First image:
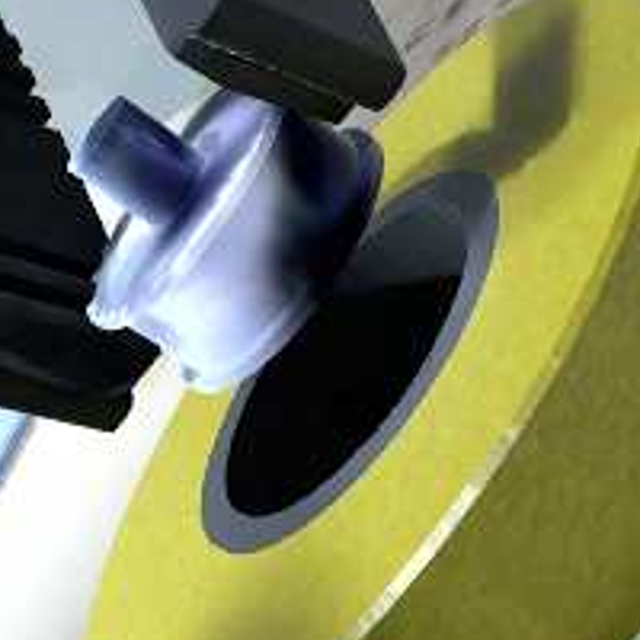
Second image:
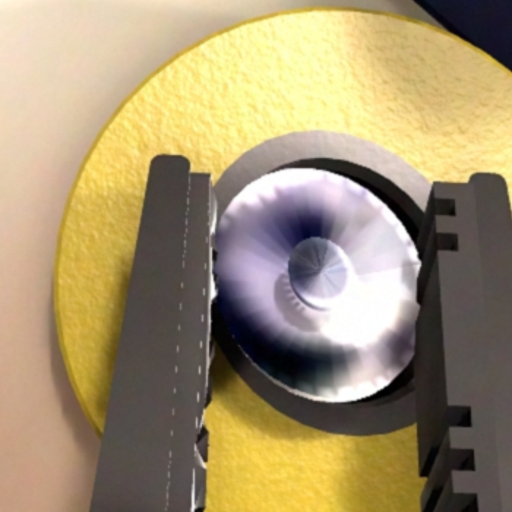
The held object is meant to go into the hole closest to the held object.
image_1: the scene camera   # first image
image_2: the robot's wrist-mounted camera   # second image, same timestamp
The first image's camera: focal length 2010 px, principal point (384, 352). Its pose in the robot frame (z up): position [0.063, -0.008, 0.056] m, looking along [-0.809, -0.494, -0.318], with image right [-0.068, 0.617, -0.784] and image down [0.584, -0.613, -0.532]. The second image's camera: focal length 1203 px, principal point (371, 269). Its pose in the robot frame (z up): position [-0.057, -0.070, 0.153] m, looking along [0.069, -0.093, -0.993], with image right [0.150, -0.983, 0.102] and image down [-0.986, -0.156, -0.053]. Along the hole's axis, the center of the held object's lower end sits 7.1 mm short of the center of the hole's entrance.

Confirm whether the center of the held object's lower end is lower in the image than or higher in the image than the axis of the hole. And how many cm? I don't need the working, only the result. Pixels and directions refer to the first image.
0.32 cm higher

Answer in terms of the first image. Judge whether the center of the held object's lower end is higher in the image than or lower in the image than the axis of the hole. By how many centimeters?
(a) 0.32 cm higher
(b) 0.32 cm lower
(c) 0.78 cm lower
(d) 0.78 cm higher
a

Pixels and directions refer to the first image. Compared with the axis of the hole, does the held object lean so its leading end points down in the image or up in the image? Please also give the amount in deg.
1 degree up
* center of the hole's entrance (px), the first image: (340, 357)
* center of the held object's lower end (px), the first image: (283, 263)
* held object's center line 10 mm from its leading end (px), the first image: (163, 183)
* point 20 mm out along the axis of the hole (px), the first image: (102, 197)
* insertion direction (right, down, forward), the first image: [0.78, 0.53, 0.32]
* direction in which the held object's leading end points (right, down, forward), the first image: [0.78, 0.52, 0.34]
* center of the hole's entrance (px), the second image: (339, 282)
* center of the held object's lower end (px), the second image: (319, 294)
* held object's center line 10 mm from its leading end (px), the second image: (325, 288)
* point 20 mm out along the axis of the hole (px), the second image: (354, 273)
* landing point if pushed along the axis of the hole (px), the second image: (315, 296)
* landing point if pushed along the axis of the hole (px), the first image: (364, 318)
